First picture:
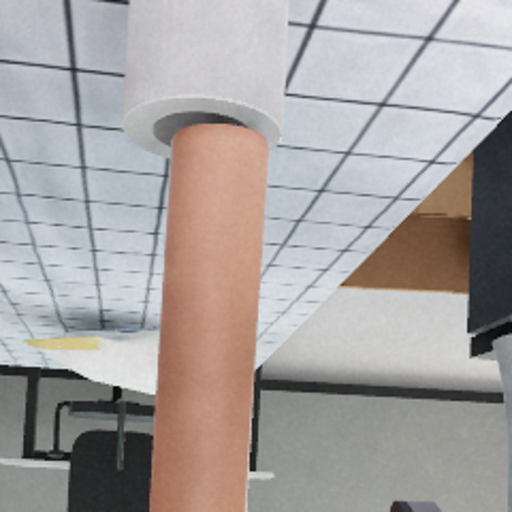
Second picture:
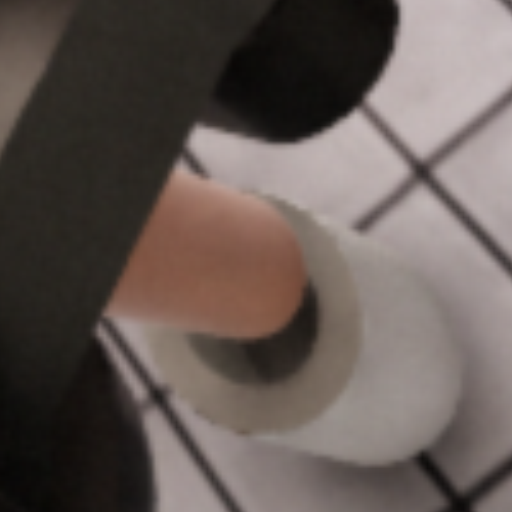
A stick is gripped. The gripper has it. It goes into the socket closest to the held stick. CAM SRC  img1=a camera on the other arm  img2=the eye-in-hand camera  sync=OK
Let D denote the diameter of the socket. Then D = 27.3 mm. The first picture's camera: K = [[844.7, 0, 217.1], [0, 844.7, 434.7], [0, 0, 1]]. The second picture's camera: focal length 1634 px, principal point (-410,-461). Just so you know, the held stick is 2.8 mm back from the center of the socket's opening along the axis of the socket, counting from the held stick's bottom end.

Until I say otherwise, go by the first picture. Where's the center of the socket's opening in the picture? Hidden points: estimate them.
(202,133)
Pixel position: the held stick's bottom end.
(220,137)
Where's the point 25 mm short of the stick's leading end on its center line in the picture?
(215,232)
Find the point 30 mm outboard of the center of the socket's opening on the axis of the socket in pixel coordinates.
(196,242)
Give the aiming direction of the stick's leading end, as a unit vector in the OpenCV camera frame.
[0.06, -1.00, -0.03]
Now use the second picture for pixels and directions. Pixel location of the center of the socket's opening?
(246,307)
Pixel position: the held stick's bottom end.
(238,264)
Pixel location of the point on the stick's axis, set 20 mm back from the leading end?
(199,253)
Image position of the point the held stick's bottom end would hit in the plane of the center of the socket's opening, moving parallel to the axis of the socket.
(244,267)
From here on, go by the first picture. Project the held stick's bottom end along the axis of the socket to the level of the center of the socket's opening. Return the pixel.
(221,127)
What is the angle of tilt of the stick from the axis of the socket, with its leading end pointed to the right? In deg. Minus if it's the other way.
0
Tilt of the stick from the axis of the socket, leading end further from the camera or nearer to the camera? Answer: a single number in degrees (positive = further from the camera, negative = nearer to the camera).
-5
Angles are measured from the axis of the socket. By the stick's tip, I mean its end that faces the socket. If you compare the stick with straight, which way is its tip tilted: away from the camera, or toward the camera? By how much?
Toward the camera, 5 degrees
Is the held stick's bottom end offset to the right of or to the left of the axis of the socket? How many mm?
5.0 mm right
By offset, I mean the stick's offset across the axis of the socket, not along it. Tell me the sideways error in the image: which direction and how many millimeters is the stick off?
Right, 5.0 mm
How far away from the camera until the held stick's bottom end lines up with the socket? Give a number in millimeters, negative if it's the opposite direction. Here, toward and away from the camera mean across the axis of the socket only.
5.0
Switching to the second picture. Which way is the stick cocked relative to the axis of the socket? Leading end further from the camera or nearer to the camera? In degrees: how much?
5° further
